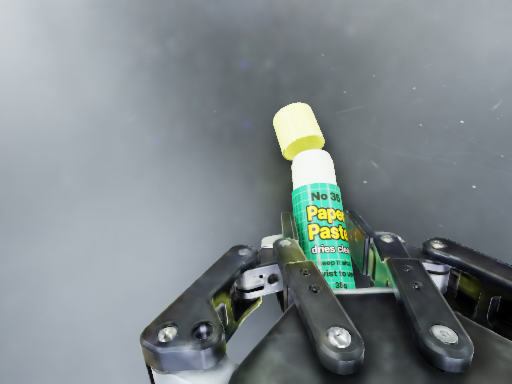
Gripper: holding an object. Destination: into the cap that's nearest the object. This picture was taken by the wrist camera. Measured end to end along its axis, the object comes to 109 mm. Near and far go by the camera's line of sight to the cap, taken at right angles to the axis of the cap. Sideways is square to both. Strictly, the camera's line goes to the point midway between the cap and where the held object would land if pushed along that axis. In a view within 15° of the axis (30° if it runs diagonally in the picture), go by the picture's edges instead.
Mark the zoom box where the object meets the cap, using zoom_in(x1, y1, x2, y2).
zoom_in(220, 100, 440, 320)
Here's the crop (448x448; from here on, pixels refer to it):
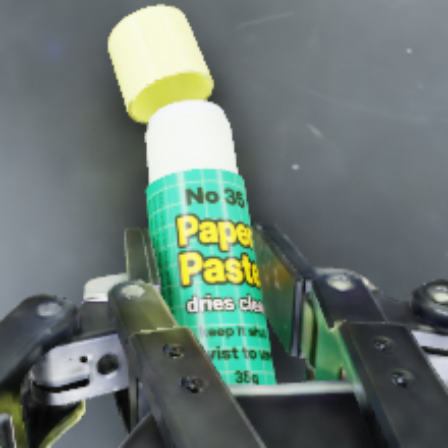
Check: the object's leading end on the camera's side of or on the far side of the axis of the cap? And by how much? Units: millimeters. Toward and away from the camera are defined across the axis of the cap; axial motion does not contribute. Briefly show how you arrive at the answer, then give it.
Leading end at (185, 119), cap at (170, 98)
Gap along the axis ≈ 12.0 mm
Pushed straight in, it lands at (174, 90)
Its miss has a component of 6.2 px towards the camera
Scale that way ≈ 1.53 px/mm
Offset = 6.2 / 1.53 = 4.1 mm
=> 4.1 mm to the camera's side
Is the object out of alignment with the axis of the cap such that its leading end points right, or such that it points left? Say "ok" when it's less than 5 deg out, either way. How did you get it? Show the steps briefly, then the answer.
Leading end at (185, 119)
50 mm back along its center line: (203, 267)
If it were straight, that would be at (239, 261)
The difference has a component of 35.3 px left
At about 3.5 px/mm, that's 35.3 / 3.5 = 10.1 mm
Its tail end leans asin(10.1 / 50) = 12° that way, so its leading end points right
=> right
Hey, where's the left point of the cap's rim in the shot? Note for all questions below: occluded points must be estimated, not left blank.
(132, 113)
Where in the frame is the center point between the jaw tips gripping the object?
(198, 256)
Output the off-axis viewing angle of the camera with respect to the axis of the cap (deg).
59
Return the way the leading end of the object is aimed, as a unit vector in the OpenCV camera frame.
[-0.02, -0.92, 0.39]
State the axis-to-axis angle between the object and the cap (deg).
12
